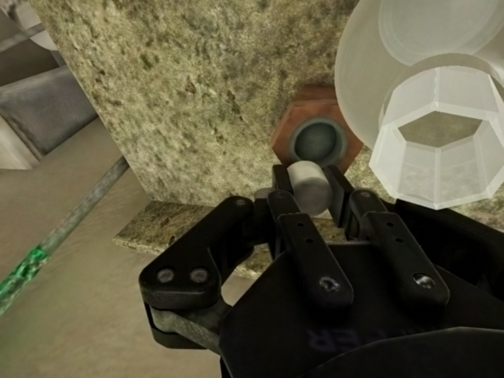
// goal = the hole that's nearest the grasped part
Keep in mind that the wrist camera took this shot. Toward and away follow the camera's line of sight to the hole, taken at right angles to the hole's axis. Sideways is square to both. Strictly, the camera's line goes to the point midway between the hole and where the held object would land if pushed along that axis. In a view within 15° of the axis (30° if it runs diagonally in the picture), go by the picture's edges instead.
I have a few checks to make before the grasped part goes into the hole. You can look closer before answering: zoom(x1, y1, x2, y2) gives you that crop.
zoom(200, 80, 380, 260)
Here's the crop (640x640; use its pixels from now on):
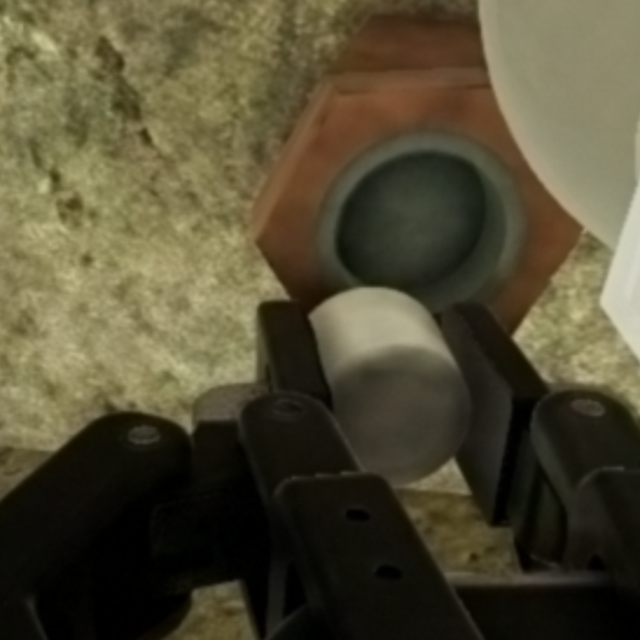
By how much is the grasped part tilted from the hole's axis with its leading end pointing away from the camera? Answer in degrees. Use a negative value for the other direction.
-3.6
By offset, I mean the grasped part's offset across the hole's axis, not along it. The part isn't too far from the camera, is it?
Yes, it is.
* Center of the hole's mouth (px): (420, 236)
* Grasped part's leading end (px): (365, 356)
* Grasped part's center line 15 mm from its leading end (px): (379, 396)
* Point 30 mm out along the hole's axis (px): (457, 289)
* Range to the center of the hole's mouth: 18.1 cm
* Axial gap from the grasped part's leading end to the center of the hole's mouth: 9.0 mm
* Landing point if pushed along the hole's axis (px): (359, 338)
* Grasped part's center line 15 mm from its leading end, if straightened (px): (378, 391)
